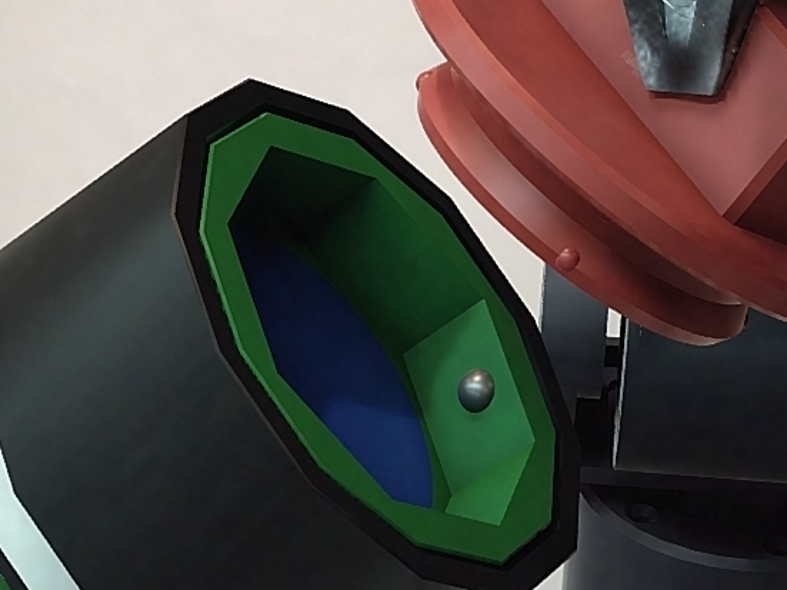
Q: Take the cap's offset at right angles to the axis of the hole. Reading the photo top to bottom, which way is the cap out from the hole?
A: Toward the bottom
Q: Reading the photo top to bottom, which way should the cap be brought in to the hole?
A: Toward the top
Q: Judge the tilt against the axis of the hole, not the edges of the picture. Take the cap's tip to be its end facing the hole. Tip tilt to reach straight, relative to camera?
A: 10° away from the camera.
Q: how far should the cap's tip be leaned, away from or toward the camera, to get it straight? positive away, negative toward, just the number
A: +10°
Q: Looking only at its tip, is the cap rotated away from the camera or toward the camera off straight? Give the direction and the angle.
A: Toward the camera, 10°
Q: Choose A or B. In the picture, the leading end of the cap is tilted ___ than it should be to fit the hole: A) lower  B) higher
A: A
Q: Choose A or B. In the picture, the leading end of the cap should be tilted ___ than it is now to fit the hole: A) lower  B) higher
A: B
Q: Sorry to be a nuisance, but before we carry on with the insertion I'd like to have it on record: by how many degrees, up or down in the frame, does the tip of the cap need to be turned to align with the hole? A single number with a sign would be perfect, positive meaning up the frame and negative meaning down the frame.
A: +16°
